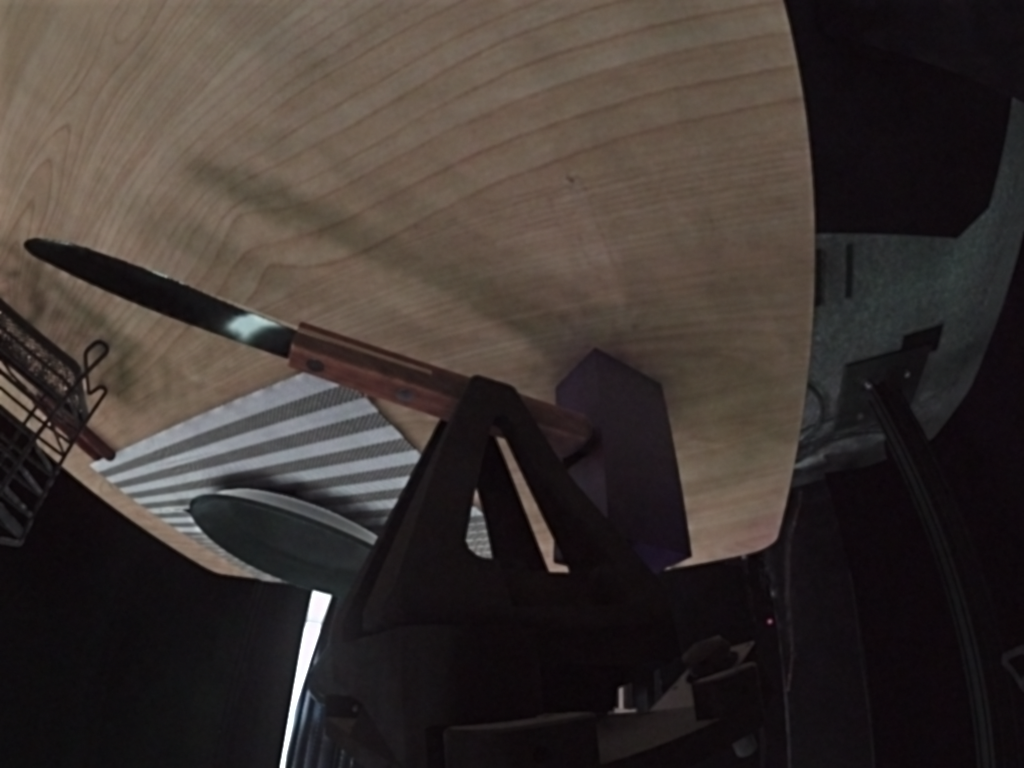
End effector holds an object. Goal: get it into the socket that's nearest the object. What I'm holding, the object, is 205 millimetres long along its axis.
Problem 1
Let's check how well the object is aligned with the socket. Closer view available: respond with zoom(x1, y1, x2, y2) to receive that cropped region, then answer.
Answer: zoom(530, 370, 650, 490)
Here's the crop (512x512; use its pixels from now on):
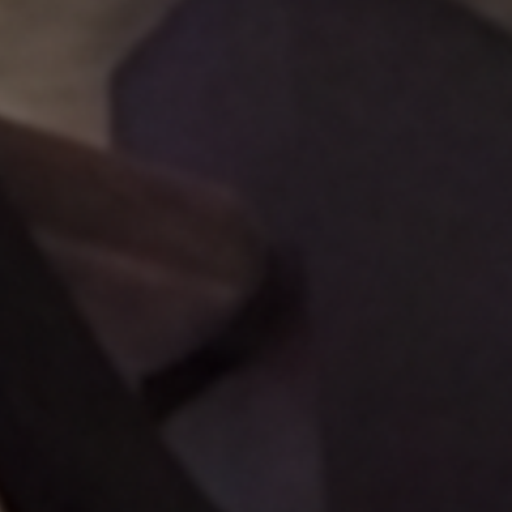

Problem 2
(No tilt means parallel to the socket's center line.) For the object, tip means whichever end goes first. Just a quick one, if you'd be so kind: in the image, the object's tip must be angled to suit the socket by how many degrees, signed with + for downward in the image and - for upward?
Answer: +5°

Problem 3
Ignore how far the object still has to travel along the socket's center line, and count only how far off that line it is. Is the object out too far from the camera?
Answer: No

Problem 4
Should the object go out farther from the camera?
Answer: Yes

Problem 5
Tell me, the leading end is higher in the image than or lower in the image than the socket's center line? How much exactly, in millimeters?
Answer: 4.1 mm higher

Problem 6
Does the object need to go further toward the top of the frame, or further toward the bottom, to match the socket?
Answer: Further toward the bottom

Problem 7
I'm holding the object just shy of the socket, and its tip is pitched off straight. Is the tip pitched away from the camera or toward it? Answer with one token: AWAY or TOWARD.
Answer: AWAY

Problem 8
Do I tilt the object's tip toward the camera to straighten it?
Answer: Yes.

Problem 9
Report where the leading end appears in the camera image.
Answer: (220,292)

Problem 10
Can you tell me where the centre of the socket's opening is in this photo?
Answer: (199,338)

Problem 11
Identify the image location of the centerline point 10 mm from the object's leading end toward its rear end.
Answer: (120,260)

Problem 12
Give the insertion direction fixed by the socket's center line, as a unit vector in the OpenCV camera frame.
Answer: [0.86, 0.39, 0.32]

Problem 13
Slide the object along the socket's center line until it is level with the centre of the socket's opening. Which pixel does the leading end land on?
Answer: (237,300)
